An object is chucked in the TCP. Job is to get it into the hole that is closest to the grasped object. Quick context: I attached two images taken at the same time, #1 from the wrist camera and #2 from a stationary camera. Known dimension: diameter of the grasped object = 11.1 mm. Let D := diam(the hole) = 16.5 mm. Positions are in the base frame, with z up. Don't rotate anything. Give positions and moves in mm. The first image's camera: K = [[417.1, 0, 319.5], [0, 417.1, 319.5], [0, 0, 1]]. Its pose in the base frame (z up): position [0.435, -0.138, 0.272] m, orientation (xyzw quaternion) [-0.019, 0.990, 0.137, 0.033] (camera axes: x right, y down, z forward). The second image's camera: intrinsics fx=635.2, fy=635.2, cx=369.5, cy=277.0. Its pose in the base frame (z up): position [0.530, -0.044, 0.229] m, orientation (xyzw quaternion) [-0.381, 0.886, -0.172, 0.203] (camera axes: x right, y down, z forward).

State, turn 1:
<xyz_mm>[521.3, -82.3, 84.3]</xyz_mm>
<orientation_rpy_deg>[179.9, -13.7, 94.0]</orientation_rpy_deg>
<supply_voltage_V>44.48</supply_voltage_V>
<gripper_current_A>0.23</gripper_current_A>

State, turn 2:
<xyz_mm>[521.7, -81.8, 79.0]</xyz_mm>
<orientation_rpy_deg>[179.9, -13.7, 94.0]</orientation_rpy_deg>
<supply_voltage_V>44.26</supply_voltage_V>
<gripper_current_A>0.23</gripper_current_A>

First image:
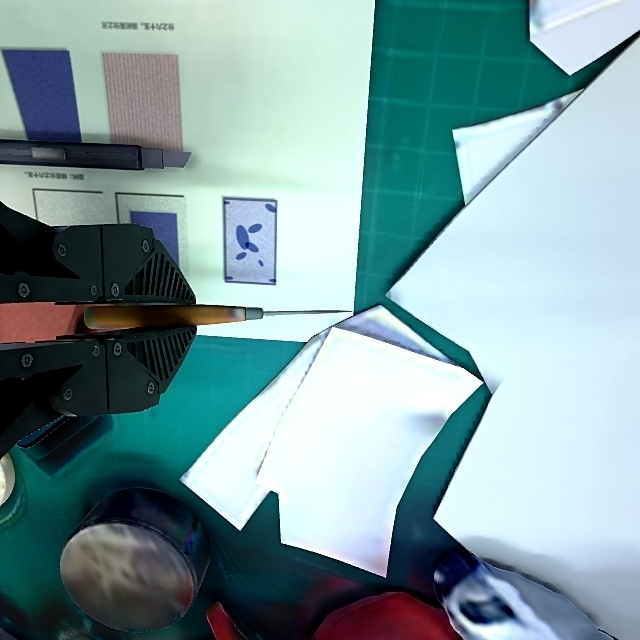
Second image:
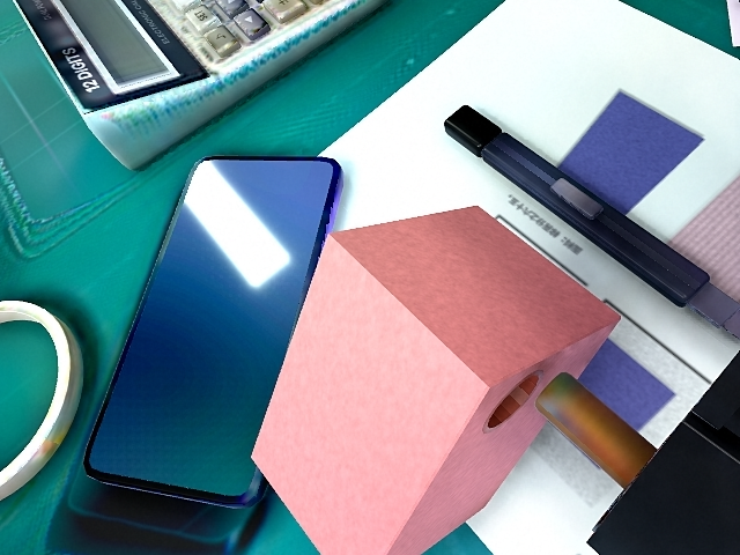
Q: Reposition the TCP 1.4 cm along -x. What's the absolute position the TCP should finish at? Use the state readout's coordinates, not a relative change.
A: [507.7, -81.8, 79.0]

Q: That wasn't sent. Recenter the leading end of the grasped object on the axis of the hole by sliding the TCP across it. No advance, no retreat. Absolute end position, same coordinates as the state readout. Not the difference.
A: [521.7, -74.0, 77.7]

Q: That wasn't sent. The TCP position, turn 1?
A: [521.3, -82.3, 84.3]
